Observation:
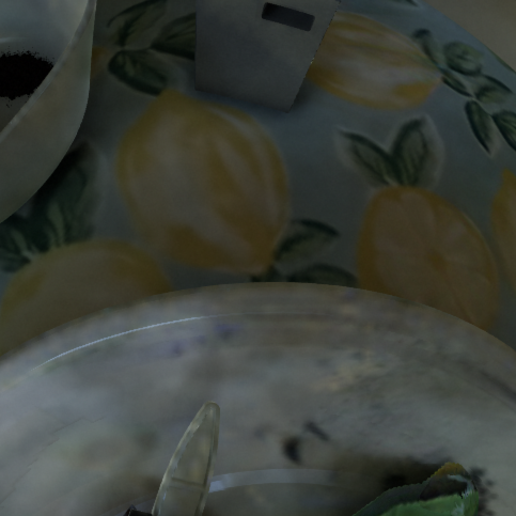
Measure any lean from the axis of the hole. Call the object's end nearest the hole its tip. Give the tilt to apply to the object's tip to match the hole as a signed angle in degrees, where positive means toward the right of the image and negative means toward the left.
-5°

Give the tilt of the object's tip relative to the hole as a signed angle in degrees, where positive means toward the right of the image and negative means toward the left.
+5°

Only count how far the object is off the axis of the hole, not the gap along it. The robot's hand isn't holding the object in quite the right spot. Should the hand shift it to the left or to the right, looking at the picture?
It should shift it to the left.

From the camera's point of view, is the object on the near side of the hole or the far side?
The near side.
